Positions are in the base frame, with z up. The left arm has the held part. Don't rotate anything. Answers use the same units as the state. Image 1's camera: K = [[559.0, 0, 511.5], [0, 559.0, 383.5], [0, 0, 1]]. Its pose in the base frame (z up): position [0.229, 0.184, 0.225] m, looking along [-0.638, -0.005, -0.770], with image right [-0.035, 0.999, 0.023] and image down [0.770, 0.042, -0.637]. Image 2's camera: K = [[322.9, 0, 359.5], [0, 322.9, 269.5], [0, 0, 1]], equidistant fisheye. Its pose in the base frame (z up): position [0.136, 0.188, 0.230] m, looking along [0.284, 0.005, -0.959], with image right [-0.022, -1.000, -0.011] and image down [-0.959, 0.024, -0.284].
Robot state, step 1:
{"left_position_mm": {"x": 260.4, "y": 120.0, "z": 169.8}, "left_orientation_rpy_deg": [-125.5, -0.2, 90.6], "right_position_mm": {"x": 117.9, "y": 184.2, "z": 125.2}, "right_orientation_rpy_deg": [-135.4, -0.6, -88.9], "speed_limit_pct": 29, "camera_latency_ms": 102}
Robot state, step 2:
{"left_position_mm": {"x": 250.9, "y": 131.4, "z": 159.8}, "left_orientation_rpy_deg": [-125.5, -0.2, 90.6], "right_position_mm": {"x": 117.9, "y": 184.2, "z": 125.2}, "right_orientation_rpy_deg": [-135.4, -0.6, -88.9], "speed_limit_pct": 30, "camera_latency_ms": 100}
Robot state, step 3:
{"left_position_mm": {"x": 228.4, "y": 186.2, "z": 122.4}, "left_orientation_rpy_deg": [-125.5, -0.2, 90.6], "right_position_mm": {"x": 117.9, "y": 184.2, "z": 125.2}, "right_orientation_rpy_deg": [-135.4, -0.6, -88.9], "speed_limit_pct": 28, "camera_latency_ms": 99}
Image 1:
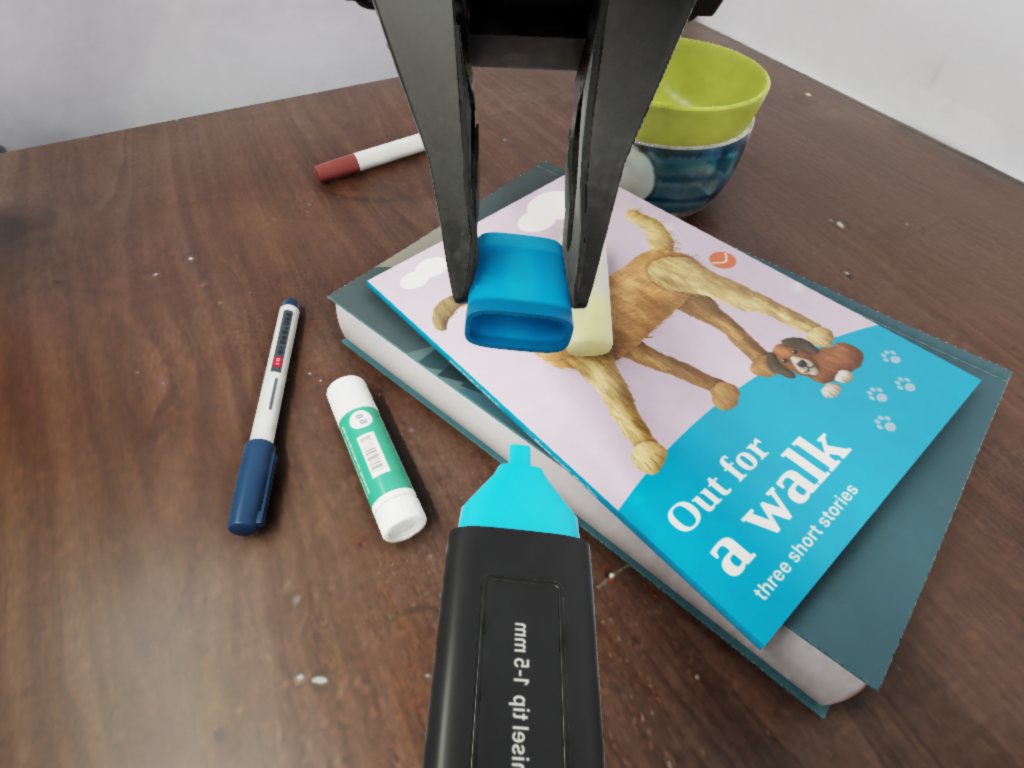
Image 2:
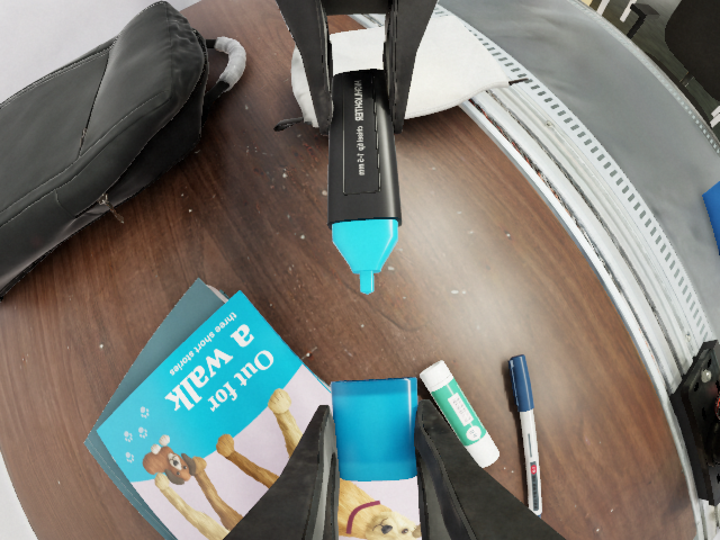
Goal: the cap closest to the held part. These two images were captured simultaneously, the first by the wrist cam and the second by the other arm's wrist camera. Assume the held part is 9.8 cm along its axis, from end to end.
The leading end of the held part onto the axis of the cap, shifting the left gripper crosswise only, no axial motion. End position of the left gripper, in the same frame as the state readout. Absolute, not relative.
{"x": 228.5, "y": 185.7, "z": 128.1}
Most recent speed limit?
28%
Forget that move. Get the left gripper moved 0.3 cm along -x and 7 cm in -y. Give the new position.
{"x": 225.4, "y": 116.2, "z": 122.4}
